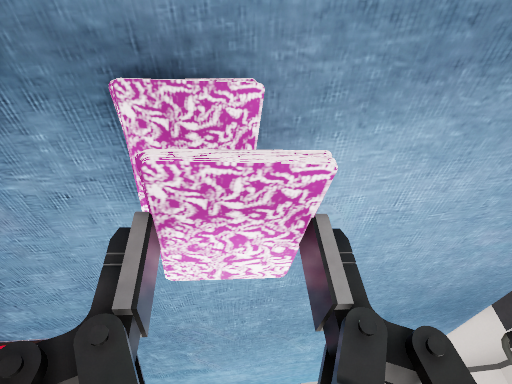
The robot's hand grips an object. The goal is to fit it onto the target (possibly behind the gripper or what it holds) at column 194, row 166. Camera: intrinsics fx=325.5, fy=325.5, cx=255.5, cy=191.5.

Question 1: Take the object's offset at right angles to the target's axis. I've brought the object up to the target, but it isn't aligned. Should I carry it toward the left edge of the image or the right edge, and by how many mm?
The left edge, 16 mm

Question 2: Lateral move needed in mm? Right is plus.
-16 mm

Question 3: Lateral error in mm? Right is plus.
16 mm

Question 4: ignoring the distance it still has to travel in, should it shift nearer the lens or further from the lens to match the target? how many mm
further from the lens, 6 mm

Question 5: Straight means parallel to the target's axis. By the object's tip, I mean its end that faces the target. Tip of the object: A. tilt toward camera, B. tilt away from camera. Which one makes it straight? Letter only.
B
